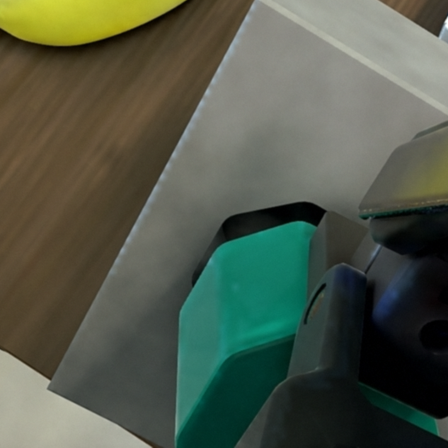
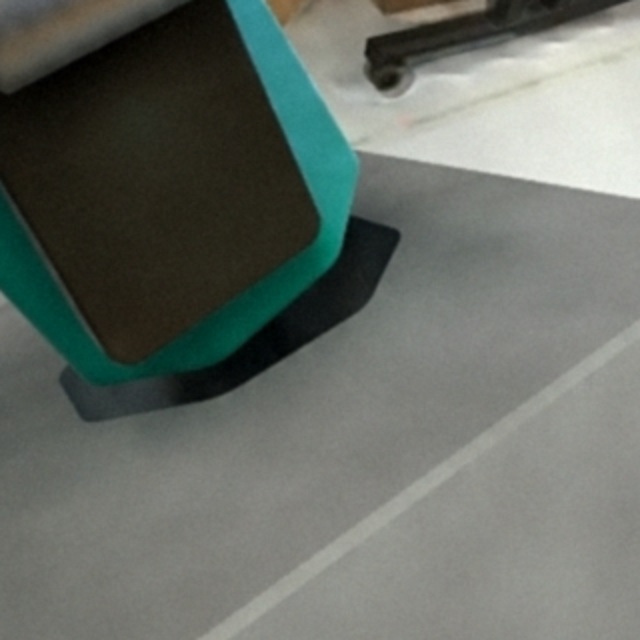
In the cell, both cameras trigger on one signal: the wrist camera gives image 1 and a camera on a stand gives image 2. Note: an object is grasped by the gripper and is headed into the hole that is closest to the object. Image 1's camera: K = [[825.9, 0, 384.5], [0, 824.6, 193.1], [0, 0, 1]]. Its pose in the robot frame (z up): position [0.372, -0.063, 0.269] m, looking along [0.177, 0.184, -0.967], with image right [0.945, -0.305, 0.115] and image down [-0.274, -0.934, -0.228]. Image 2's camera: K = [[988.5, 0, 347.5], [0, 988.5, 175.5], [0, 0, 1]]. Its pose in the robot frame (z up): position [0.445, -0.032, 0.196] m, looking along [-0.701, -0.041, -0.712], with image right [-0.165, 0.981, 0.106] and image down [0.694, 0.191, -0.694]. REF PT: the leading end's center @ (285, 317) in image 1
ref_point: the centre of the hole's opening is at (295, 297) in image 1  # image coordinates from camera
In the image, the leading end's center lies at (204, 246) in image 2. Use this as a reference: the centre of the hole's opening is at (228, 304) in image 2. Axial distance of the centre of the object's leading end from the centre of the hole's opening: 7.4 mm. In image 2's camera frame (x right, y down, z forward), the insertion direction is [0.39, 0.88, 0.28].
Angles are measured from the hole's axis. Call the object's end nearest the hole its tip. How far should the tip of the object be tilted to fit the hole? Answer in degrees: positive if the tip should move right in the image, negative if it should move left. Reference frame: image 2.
-9°
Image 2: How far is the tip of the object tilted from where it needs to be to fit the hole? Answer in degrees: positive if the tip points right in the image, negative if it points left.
+9°
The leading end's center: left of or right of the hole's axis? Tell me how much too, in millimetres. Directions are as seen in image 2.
0.5 mm right
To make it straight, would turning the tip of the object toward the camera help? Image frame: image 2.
Yes
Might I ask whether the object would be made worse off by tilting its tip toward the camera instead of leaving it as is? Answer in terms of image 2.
No
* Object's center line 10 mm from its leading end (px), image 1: (291, 344)
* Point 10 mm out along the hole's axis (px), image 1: (286, 326)
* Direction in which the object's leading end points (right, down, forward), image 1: [-0.22, -0.34, 0.92]
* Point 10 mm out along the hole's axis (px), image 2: (190, 229)
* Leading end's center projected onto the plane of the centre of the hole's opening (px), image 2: (232, 302)
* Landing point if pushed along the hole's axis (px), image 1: (292, 297)
